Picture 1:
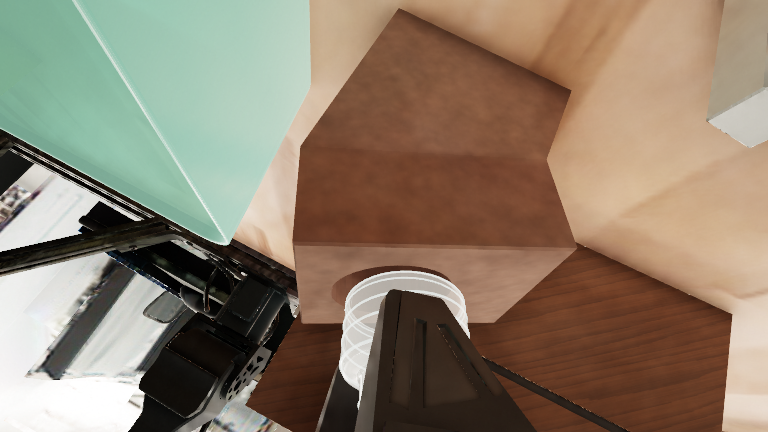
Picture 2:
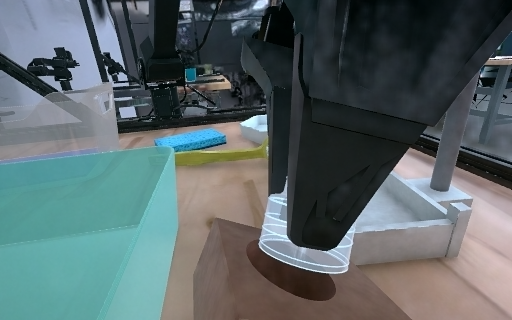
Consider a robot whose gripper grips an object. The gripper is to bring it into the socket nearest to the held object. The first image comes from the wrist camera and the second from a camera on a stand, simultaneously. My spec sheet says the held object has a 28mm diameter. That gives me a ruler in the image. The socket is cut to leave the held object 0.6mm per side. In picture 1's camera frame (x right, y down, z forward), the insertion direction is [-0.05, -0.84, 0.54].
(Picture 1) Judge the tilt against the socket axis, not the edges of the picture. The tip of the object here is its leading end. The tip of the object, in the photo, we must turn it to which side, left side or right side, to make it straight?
left
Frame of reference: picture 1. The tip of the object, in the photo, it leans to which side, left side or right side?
right
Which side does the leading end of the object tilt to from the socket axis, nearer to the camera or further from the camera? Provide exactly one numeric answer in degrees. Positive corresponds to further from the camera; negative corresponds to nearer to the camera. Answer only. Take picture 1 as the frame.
13
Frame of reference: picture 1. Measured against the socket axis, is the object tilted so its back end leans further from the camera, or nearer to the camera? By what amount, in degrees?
13 deg nearer
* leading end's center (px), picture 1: (404, 306)
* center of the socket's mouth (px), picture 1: (391, 292)
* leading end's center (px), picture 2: (301, 254)
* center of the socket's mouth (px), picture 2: (290, 265)
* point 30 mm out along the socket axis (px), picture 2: (328, 175)
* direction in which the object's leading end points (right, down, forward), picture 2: [-0.21, 0.98, -0.07]
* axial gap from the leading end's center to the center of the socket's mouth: 3.9 mm
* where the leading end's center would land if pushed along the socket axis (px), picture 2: (296, 265)
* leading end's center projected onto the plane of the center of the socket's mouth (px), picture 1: (403, 290)
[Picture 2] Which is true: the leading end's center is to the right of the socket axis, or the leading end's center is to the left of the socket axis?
right
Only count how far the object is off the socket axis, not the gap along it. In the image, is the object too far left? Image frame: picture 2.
No
